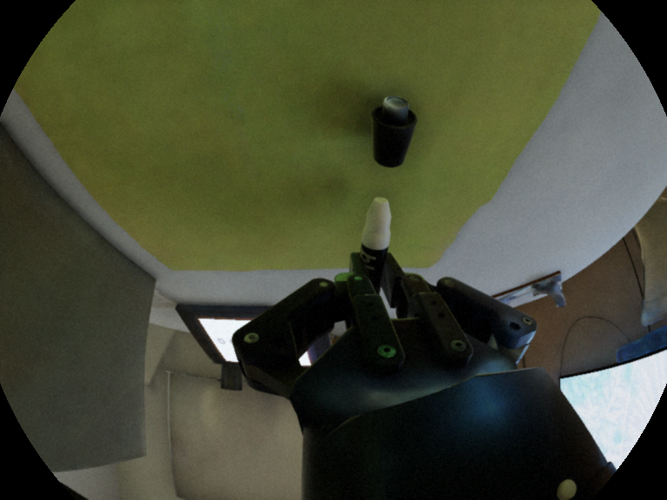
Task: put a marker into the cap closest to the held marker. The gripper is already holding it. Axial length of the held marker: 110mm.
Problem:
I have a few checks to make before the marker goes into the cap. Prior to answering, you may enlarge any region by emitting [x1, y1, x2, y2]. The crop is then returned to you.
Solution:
[300, 110, 490, 300]
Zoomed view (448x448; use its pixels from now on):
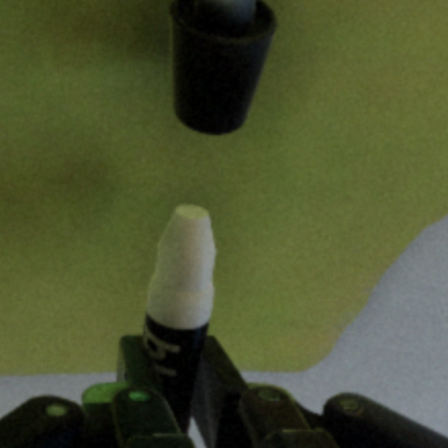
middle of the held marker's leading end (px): (191, 211)
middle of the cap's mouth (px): (210, 108)
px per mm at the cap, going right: 5.0
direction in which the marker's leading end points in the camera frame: [0.03, -0.81, -0.59]
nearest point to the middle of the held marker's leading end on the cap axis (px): (194, 204)
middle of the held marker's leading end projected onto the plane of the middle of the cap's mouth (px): (207, 115)
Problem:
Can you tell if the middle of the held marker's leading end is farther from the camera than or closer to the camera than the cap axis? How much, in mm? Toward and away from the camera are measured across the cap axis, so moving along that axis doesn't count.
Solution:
2.3 mm closer
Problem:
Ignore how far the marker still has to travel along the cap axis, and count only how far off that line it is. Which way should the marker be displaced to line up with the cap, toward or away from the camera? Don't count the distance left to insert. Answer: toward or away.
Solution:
away
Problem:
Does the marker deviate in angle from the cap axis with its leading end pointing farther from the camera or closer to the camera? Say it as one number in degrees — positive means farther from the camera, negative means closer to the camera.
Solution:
27.6
